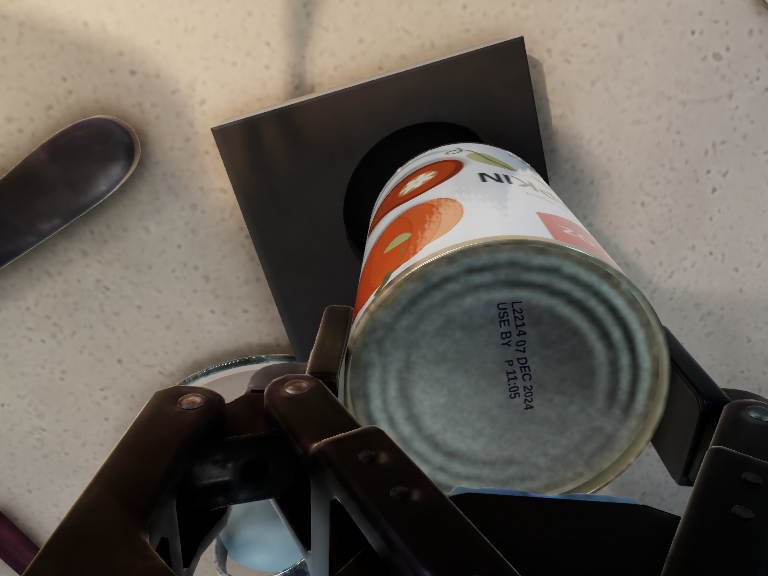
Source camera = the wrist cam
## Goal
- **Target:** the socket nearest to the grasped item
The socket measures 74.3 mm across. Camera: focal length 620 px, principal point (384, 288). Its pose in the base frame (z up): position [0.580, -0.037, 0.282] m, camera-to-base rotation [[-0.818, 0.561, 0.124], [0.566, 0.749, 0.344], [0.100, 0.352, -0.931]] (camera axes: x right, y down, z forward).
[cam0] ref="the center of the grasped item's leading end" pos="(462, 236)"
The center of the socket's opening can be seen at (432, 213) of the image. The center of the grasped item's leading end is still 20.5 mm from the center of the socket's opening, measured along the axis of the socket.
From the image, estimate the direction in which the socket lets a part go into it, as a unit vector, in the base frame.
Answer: [0.00, 0.00, -1.00]
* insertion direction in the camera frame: [-0.10, -0.35, 0.93]
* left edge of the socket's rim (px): (343, 215)

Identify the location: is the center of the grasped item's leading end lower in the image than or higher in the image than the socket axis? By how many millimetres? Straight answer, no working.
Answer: 5 mm lower

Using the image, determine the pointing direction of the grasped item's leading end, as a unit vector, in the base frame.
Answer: [-0.13, 0.04, -0.99]

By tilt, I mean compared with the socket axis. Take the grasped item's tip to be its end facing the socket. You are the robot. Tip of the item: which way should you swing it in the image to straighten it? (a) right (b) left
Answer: b
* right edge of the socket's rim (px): (518, 211)

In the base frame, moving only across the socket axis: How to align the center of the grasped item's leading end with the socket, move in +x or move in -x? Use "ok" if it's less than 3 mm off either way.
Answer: +x
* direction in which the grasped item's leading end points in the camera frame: [0.03, -0.39, 0.92]
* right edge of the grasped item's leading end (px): (557, 238)

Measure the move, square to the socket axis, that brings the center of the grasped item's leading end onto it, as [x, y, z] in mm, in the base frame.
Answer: [4.5, -8.7, 0.0]

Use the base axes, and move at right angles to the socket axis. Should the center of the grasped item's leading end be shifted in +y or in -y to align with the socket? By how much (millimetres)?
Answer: 9 mm -y

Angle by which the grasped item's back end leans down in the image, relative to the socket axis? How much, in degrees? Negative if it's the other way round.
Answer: 3
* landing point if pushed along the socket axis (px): (452, 223)
